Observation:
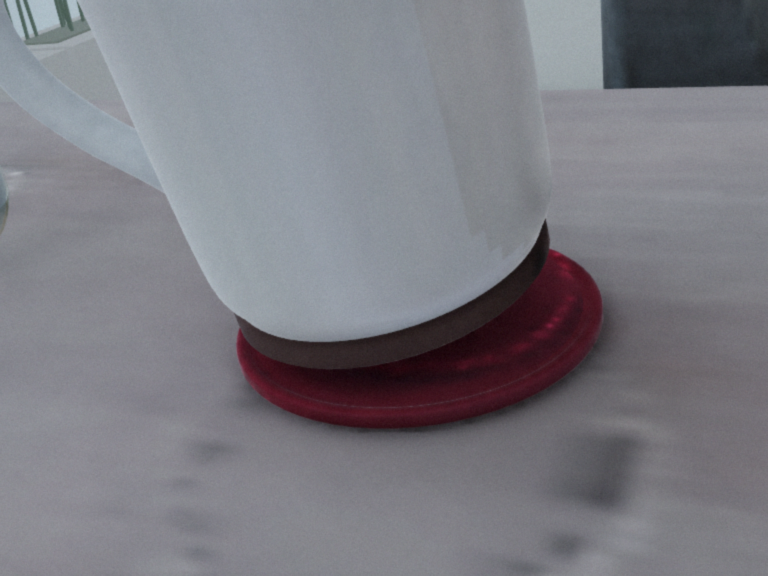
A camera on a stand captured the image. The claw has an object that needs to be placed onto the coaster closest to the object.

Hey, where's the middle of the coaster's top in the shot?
(416, 308)
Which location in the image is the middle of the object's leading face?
(391, 272)
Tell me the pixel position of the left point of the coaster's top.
(234, 334)
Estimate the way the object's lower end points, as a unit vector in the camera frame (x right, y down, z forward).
[0.27, 0.83, 0.49]
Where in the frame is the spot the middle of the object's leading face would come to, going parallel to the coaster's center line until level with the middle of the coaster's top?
(397, 311)
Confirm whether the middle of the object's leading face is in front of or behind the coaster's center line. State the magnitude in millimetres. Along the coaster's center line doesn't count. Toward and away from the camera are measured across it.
0 mm
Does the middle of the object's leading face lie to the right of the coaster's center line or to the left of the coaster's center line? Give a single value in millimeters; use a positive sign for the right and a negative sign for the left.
-5
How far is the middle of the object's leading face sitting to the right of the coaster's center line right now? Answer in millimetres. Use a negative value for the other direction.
-5
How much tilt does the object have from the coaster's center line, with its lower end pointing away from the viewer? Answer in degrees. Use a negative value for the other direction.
3
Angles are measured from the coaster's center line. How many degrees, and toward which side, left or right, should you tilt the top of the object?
8 degrees, right
